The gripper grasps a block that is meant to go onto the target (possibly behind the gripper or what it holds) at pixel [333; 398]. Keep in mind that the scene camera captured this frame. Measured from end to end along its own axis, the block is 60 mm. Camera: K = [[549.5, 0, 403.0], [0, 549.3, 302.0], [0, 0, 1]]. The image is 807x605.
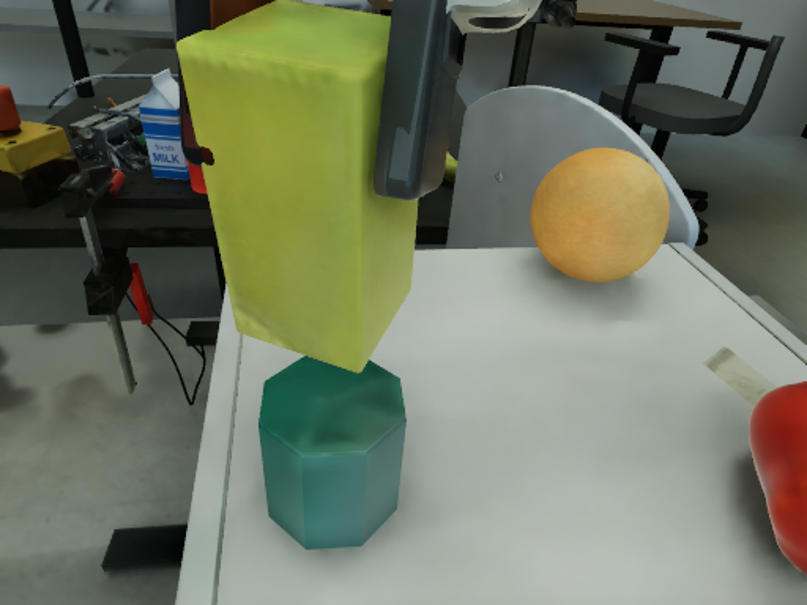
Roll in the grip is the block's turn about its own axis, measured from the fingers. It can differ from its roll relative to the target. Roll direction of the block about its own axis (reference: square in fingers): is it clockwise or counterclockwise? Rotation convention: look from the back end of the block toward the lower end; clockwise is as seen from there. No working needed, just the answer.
Clockwise
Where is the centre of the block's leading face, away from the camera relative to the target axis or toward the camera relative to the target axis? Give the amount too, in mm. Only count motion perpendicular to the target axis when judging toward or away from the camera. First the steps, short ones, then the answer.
Lower end at (328, 310), target at (333, 398)
Gap along the axis ≈ 29.6 mm
Pushed straight on, it lands at (329, 402)
Its miss has a component of 3.9 px toward the camera
Scale that way ≈ 2.75 px/mm
Offset = 3.9 / 2.75 = 1.4 mm
=> Toward, 1.4 mm
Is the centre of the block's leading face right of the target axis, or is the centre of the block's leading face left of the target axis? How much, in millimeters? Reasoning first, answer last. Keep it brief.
Lower end at (328, 310), target at (333, 398)
Gap along the axis ≈ 29.6 mm
Pushed straight on, it lands at (329, 402)
Its miss has a component of 4.6 px left
Scale that way ≈ 3.86 px/mm
Offset = 4.6 / 3.86 = 1.2 mm
=> Left, 1.2 mm
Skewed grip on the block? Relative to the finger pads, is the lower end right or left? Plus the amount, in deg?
Left, 2°
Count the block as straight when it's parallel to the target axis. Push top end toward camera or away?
away
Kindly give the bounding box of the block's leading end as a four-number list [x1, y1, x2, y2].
[235, 257, 412, 376]
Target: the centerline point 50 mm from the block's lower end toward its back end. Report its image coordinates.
(316, 93)
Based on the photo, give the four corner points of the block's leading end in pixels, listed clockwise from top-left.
(303, 257), (412, 290), (360, 376), (235, 333)
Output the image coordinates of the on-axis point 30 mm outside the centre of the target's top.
(333, 305)
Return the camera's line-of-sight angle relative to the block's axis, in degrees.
47°
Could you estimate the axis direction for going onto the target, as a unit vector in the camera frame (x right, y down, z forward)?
[-0.07, 0.82, 0.57]
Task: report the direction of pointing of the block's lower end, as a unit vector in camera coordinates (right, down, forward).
[-0.05, 0.74, 0.67]
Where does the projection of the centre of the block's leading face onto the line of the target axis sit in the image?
(333, 306)
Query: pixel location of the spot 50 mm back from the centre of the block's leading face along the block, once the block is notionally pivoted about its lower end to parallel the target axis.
(327, 82)
